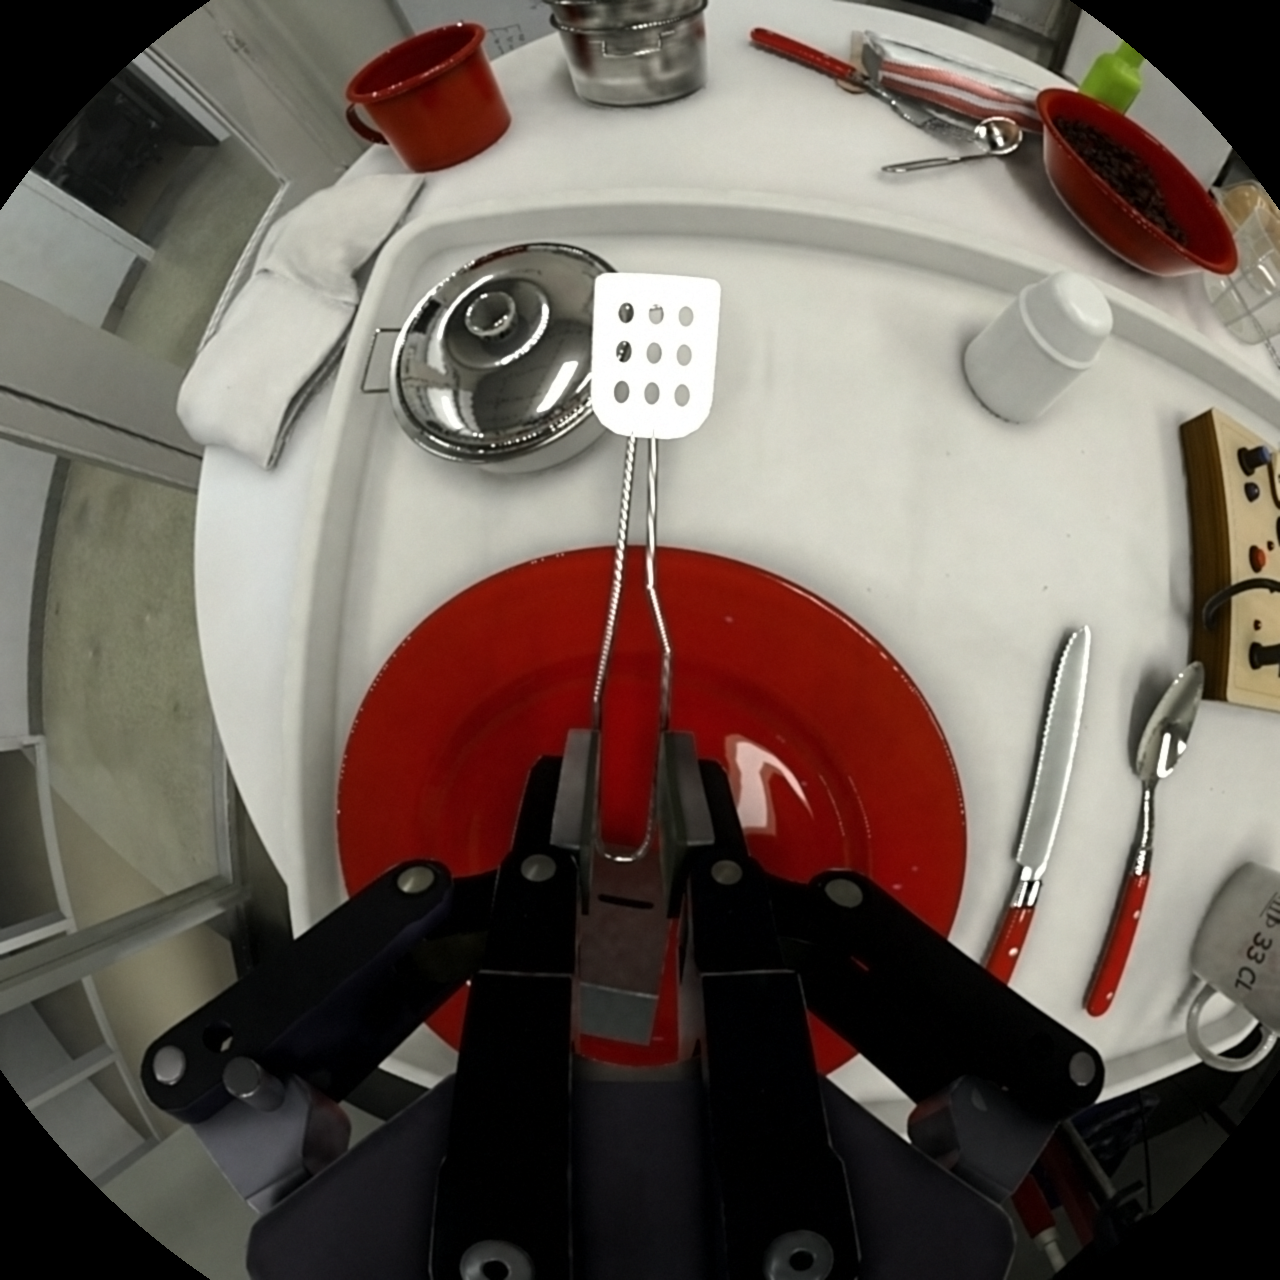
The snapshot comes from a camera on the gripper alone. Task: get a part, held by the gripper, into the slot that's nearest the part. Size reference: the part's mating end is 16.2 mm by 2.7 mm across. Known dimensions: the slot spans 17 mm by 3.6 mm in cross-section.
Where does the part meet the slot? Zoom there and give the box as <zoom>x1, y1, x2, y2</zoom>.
<zoom>450, 590, 800, 940</zoom>
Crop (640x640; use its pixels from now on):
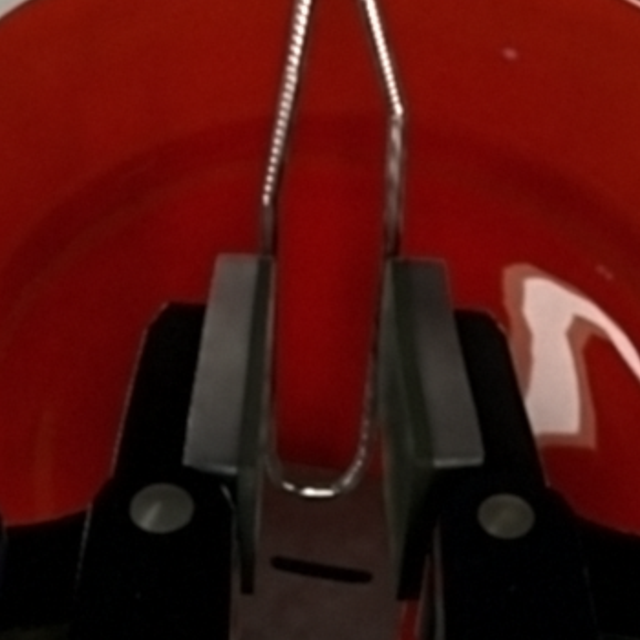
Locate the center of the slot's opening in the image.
(320, 571)
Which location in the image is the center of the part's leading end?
(312, 496)
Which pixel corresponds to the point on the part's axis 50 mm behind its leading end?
(337, 165)
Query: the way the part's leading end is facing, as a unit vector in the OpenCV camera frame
[-0.07, 0.96, 0.26]
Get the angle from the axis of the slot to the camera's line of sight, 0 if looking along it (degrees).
45 degrees
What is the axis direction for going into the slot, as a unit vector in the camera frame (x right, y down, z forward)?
[-0.08, 0.96, 0.28]
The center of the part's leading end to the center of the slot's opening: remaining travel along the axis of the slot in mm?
23.1 mm
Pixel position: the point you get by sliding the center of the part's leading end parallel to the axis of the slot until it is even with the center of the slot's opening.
(303, 605)
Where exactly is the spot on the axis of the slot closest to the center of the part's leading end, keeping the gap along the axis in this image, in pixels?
(330, 463)
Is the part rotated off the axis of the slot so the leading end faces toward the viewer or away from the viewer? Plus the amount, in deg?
Toward, 1 degree
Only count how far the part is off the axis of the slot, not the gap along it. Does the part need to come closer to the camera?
No.
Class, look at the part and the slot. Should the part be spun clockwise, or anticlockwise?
clockwise
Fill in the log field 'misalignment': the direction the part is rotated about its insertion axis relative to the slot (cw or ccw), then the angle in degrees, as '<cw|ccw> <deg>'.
ccw 10
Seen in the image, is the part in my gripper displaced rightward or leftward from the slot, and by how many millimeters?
Leftward, 2.2 mm
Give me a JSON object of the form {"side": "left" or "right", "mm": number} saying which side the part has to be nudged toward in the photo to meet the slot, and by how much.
{"side": "right", "mm": 2.2}
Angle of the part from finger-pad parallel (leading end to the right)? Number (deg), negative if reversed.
-1
